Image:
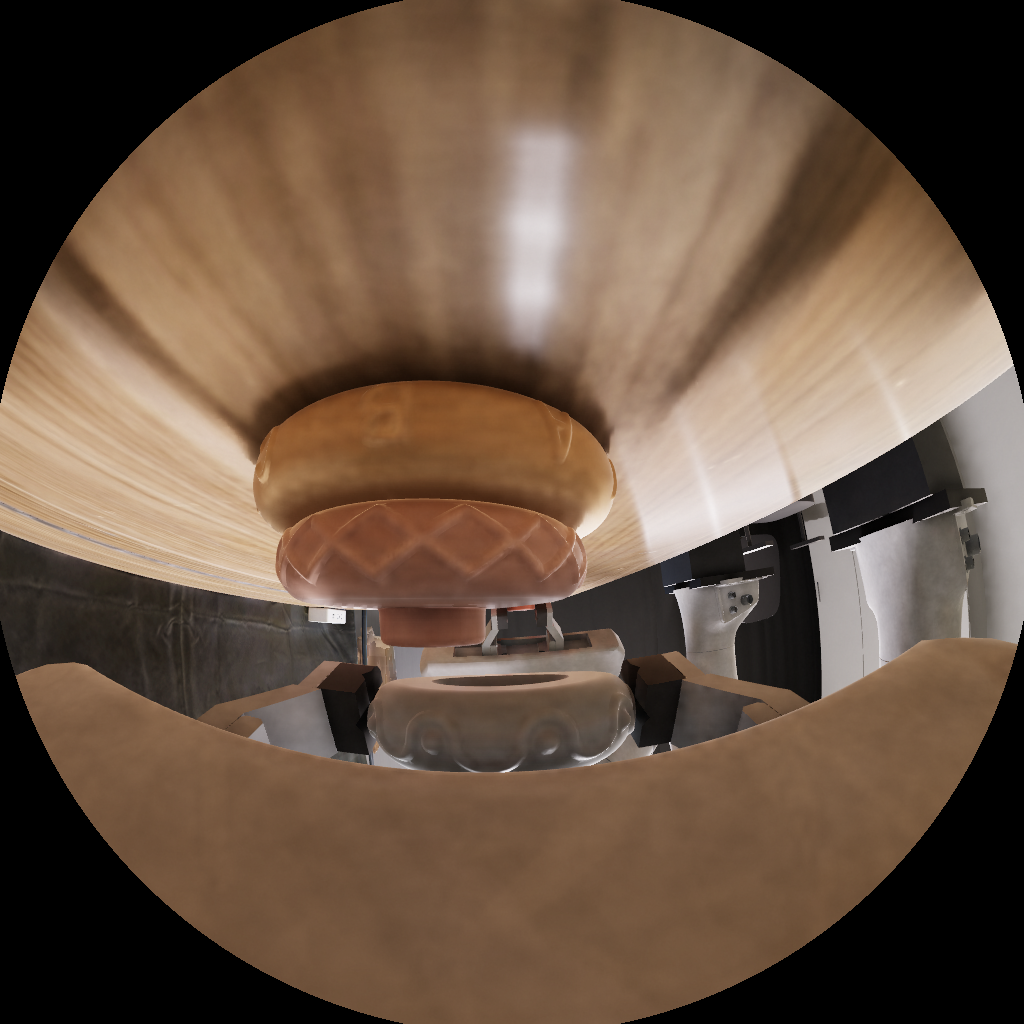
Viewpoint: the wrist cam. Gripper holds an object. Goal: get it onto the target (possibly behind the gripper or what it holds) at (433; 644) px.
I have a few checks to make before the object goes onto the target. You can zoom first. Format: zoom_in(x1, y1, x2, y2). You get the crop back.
zoom_in(330, 510, 700, 880)
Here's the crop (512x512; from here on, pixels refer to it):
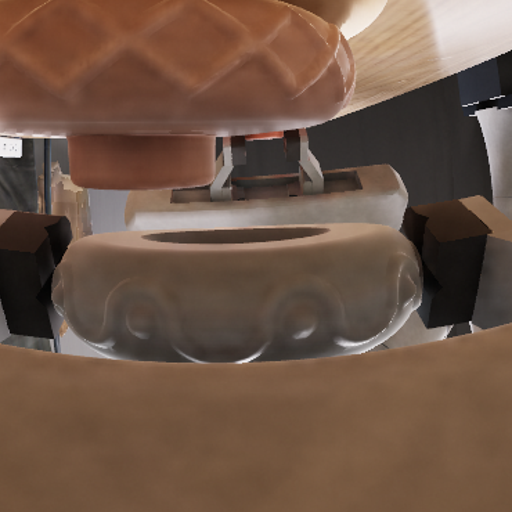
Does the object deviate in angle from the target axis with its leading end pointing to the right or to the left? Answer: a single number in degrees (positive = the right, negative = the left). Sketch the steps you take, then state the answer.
Leading end at (235, 235)
20 mm back along its center line: (241, 344)
If it were straight, that would be at (242, 341)
The difference has a component of 2.5 px to the left
At about 5.81 px/mm, that's 2.5 / 5.81 = 0.4 mm
Its back end leans asin(0.4 / 20) = 1° that way, so its leading end points to the right
Final answer: 1
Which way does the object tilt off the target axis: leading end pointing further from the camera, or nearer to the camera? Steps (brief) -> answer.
Leading end at (235, 235)
20 mm back along its center line: (241, 344)
If it were straight, that would be at (242, 341)
The difference has a component of 3.6 px nearer to the camera
At about 2.08 px/mm, that's 3.6 / 2.08 = 1.7 mm
Its back end leans asin(1.7 / 20) = 5° that way, so its leading end points further from the camera
Final answer: further
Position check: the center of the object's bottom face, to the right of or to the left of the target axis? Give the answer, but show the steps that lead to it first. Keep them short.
Leading end at (235, 235), target at (143, 186)
Gap along the axis ≈ 8.9 mm
Pushed straight on, it lands at (232, 184)
Its miss has a component of 90.0 px to the right
Scale that way ≈ 5.75 px/mm
Offset = 90.0 / 5.75 = 15.7 mm
Final answer: right
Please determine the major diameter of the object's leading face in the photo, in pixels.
329 px
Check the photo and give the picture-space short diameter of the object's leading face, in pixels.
29 px
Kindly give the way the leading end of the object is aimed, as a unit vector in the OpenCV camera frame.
[-0.05, -0.93, 0.38]
